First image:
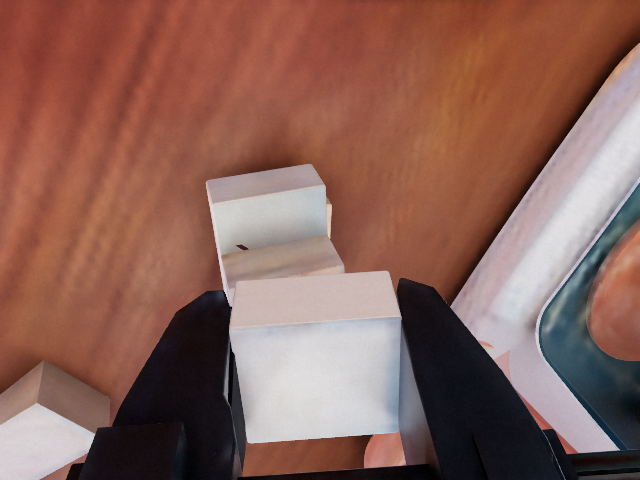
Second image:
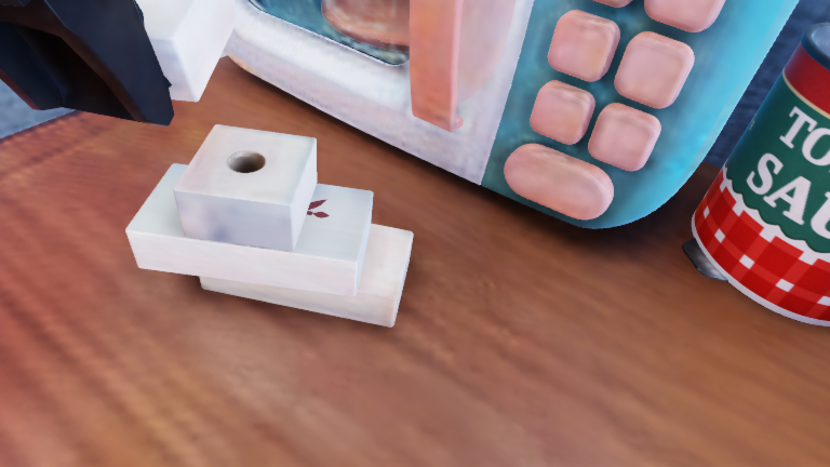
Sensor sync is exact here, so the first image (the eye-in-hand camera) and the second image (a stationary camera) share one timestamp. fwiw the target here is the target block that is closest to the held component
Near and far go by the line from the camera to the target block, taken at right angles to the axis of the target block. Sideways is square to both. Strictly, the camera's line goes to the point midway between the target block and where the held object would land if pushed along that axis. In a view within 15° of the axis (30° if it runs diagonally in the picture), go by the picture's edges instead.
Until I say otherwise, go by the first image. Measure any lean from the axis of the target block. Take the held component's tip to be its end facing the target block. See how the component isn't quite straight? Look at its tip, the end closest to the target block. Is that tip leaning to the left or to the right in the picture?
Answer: Right

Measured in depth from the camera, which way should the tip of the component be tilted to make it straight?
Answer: Toward the camera

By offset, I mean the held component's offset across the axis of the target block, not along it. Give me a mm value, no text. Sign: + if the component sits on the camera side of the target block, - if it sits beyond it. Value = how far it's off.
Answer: 18.2
